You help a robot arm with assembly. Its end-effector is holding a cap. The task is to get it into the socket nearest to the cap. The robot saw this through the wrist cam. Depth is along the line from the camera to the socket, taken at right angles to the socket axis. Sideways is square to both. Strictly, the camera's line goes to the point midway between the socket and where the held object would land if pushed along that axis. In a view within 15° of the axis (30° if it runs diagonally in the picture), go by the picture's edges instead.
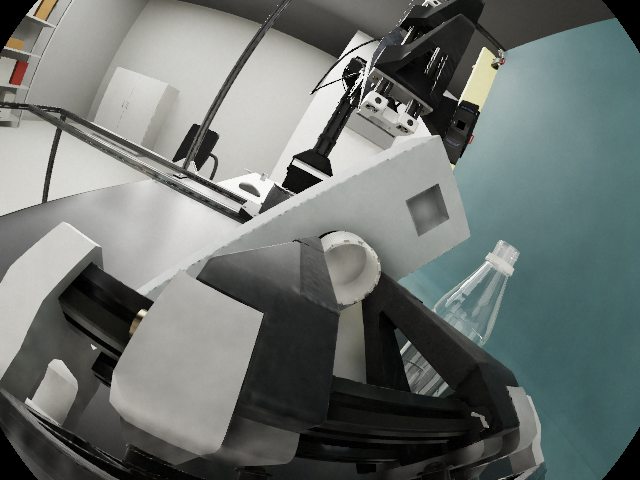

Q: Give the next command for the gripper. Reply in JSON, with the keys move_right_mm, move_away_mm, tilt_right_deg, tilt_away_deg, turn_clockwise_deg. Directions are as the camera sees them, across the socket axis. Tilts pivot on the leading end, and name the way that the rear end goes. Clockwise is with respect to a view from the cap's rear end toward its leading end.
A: {"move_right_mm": -1.5, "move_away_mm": 0.7, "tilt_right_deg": -1, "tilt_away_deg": 0, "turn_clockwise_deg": 0}

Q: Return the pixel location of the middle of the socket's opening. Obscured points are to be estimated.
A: (336, 259)

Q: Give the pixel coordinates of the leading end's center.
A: (339, 259)

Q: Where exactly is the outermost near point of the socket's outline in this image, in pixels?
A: (323, 233)

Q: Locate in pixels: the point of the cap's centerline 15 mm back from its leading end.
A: (346, 271)

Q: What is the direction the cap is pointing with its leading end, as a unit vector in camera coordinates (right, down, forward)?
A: [-0.13, -0.29, 0.95]

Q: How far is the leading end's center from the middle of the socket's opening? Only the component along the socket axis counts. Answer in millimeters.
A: 3 mm

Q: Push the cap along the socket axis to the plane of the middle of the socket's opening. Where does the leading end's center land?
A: (338, 257)

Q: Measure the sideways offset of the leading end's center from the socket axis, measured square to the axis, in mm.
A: 2 mm
